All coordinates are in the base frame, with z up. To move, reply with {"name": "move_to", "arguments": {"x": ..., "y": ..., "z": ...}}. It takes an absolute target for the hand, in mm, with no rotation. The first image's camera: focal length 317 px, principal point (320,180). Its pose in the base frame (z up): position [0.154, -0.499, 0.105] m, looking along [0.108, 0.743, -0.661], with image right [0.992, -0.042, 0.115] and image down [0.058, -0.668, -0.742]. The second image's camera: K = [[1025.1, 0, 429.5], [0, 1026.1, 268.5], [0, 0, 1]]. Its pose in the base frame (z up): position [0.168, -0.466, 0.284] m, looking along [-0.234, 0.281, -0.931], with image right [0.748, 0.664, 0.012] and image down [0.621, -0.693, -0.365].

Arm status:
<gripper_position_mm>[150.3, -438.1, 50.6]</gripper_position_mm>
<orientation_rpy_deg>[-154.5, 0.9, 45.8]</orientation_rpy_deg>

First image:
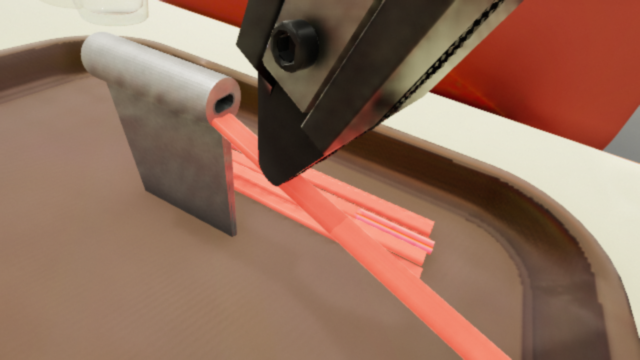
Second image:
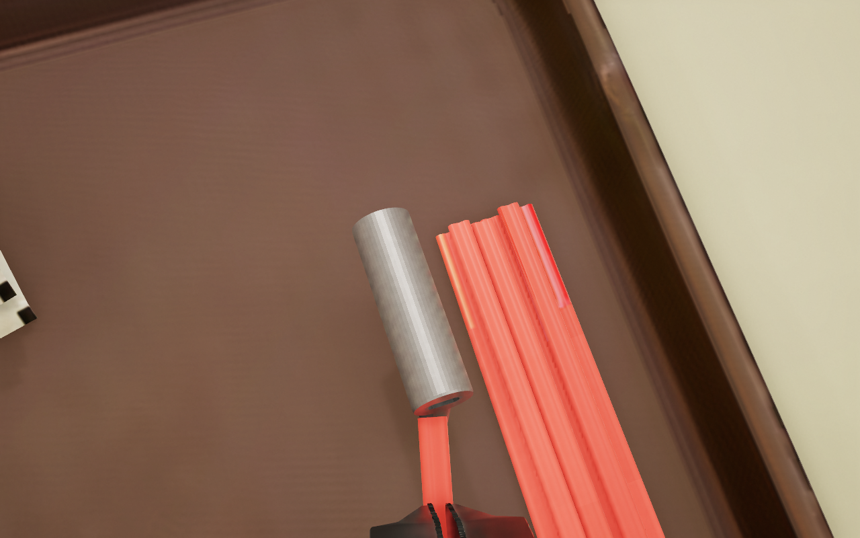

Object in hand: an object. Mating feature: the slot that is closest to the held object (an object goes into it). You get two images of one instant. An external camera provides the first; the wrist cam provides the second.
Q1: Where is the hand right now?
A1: [150.3, -438.1, 50.6]
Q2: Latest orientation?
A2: [-154.5, 0.9, 45.8]
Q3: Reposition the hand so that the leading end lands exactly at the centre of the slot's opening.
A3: {"name": "move_to", "arguments": {"x": 150.5, "y": -434.5, "z": 53.6}}
